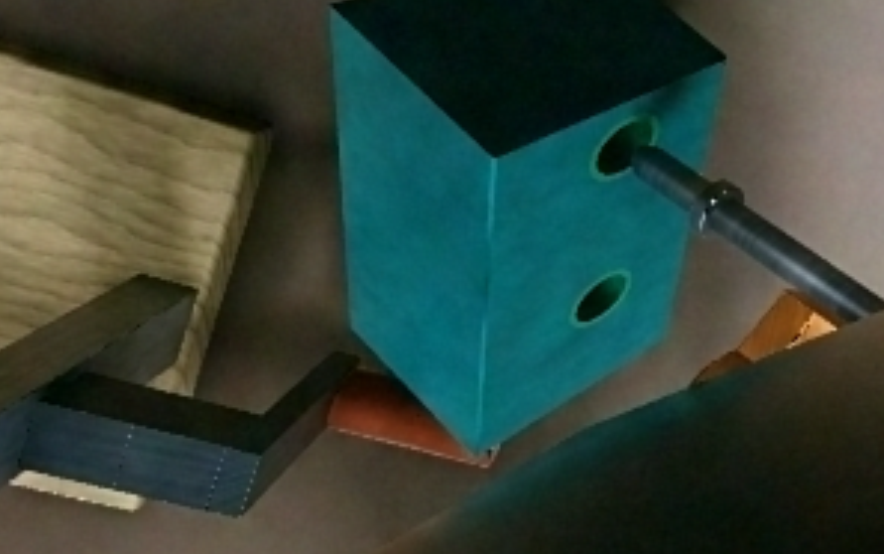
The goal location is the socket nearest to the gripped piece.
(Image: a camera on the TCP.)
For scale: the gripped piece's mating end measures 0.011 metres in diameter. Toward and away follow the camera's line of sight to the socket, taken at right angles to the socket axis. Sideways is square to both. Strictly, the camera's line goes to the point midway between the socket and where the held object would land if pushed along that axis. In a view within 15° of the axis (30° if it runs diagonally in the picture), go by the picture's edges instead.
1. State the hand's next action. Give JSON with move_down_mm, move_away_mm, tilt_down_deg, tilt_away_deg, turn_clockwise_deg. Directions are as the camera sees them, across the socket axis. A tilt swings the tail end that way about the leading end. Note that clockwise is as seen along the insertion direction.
{"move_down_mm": 0.6, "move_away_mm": 3.6, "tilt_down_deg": 6, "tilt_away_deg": 6, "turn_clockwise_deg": 0}
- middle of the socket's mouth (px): (625, 147)
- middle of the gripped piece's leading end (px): (639, 156)
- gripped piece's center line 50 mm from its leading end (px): (839, 293)
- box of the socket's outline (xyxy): [596, 120, 653, 174]
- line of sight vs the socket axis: 59.6°
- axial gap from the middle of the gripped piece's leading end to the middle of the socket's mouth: 5.6 mm
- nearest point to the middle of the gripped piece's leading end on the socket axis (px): (644, 165)
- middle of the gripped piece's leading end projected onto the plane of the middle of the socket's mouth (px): (620, 139)
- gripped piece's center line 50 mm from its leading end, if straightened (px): (827, 323)
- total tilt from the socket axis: 8.2°
